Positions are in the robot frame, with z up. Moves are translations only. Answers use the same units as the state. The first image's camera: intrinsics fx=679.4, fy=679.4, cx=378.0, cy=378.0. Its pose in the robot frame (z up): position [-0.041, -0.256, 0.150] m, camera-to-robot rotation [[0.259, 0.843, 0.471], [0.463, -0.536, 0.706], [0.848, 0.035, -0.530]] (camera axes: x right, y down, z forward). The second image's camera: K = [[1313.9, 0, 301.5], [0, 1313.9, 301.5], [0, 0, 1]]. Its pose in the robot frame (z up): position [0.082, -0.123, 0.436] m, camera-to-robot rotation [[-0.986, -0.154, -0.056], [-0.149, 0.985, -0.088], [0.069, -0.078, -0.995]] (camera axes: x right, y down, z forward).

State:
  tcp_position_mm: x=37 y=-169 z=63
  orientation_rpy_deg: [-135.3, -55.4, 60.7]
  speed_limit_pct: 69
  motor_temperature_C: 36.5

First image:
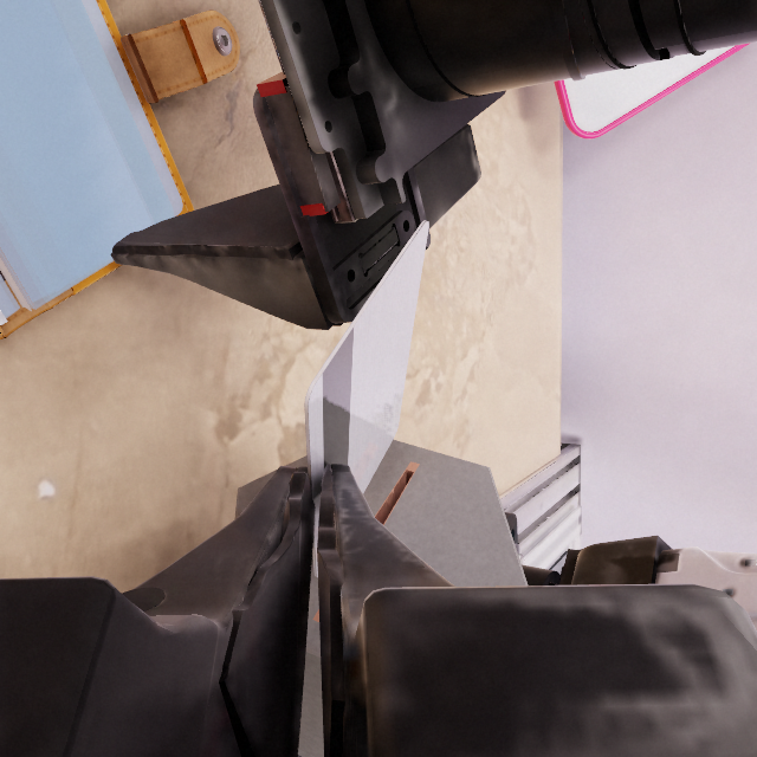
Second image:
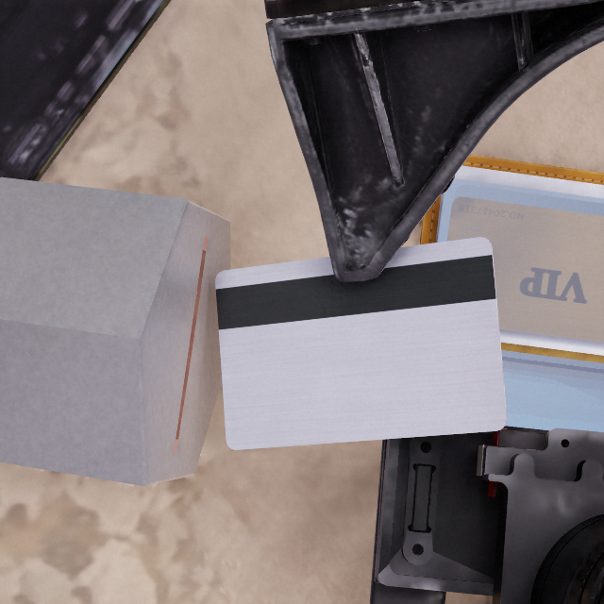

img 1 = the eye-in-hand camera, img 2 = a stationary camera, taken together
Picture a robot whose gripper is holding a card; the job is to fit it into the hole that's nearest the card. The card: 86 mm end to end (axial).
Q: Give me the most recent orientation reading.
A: [-135.3, -55.4, 60.7]

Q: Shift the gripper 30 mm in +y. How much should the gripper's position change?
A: x=0 y=30 z=0

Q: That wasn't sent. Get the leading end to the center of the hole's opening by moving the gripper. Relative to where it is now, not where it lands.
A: x=10 y=-3 z=3
